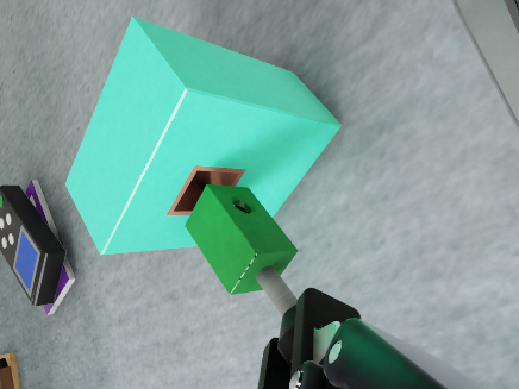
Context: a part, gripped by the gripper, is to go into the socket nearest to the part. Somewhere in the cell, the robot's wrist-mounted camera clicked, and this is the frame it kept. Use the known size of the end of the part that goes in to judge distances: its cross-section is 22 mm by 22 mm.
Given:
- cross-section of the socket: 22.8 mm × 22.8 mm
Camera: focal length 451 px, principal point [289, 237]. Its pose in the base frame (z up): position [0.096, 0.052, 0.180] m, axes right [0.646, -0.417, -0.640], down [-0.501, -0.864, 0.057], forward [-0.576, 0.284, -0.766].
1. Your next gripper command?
Swing the part's rear end 5 degrees further from the camera, pivoting on its leading end. Then guide it straight in.
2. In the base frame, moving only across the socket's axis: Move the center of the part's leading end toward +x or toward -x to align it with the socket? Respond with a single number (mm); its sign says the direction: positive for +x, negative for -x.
-0.3
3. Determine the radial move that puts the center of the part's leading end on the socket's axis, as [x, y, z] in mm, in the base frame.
[-0.3, -0.1, 0.0]
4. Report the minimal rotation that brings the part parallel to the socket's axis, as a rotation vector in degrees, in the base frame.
[3, 1, -4]
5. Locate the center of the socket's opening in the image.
[206, 192]
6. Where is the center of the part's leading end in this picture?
[216, 206]
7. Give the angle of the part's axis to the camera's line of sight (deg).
53
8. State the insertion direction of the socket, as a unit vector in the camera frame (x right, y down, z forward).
[-0.54, -0.74, 0.40]
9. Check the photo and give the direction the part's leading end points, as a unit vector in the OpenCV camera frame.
[-0.55, -0.69, 0.47]
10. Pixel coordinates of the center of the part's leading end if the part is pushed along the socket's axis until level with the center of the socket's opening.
[207, 191]
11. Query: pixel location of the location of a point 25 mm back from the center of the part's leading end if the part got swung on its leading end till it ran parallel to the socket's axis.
[247, 251]
